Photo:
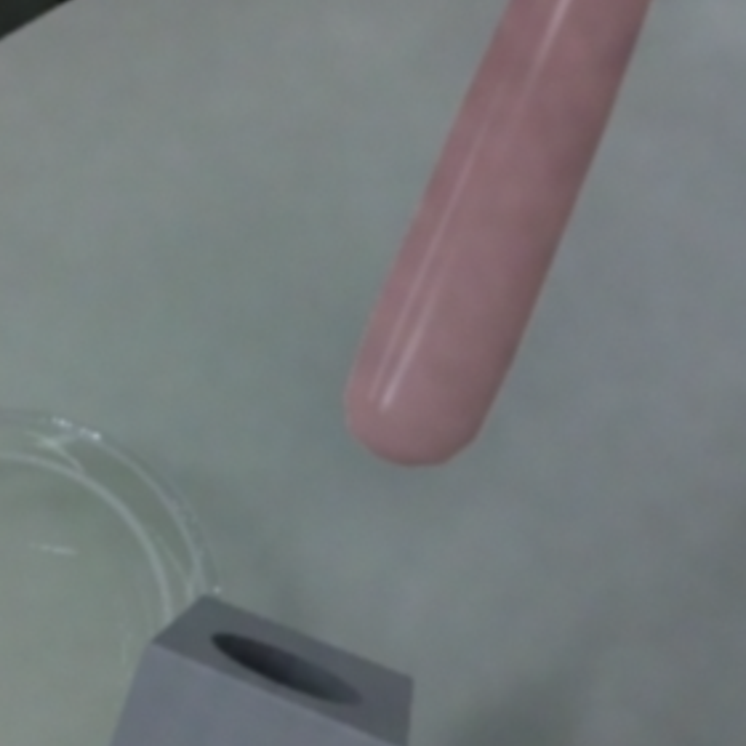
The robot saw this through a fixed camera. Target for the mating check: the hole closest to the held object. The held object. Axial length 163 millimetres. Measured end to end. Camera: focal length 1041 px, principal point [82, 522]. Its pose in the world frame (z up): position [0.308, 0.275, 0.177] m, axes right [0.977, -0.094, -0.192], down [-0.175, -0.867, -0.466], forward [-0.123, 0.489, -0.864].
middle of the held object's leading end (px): [390, 462]
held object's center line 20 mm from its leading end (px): [464, 282]
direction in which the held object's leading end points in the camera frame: [-0.38, 0.93, 0.02]
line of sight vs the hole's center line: 73°
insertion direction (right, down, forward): [-0.30, 0.93, 0.22]
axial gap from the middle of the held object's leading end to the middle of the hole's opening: 23.1 mm
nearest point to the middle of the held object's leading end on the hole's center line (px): [366, 458]
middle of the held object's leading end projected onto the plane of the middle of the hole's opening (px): [311, 662]
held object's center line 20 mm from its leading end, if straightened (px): [464, 272]
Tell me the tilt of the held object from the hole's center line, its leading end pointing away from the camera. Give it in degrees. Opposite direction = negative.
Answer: -13
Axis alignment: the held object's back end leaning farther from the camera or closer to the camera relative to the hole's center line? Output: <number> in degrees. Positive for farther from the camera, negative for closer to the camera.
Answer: +13
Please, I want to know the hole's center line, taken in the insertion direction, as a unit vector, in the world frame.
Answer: [-0.49, -0.66, -0.57]
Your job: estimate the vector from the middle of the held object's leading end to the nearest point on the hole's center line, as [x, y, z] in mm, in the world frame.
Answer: [-3.1, -1.9, 4.8]
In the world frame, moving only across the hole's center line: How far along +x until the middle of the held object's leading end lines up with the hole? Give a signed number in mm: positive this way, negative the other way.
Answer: -3.1
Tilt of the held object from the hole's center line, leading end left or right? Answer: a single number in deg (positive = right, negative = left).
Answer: -1
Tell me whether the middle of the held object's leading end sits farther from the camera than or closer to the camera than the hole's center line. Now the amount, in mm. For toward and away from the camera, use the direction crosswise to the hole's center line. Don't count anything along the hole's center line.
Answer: 5.5 mm farther
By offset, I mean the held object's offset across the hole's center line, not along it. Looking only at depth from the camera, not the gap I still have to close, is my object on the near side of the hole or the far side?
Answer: It's on the far side.
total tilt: 13°
